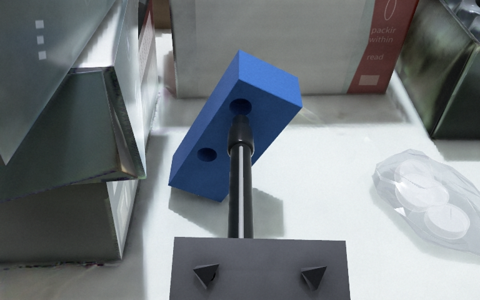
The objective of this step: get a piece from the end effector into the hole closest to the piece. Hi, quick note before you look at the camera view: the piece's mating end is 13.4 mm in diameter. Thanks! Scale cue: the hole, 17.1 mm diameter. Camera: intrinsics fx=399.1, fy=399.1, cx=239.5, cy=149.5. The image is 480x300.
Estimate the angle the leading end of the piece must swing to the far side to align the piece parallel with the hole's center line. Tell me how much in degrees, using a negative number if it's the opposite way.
-11.7

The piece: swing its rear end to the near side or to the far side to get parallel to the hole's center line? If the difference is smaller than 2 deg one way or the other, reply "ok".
far side

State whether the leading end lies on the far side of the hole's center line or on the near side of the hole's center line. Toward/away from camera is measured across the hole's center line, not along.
far side

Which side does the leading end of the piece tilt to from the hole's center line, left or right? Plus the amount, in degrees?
0.0 deg

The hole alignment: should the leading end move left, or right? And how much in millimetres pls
0 mm

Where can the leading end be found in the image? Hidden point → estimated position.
[240, 121]

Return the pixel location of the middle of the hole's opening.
[240, 107]

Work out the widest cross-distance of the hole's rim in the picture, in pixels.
23

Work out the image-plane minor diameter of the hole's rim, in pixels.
18

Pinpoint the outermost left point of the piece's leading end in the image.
[231, 121]

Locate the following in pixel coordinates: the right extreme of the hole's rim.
[252, 107]

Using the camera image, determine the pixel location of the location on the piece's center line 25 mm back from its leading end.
[240, 139]

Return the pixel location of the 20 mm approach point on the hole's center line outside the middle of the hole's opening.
[240, 125]

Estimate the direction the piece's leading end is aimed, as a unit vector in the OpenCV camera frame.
[0.00, -0.56, 0.83]

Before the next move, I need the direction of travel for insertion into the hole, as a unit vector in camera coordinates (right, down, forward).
[0.00, -0.72, 0.70]

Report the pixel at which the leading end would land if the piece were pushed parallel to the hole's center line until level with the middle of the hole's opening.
[240, 114]

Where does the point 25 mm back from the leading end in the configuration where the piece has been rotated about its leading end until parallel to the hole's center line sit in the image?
[240, 145]

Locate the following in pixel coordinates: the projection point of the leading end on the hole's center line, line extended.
[240, 115]
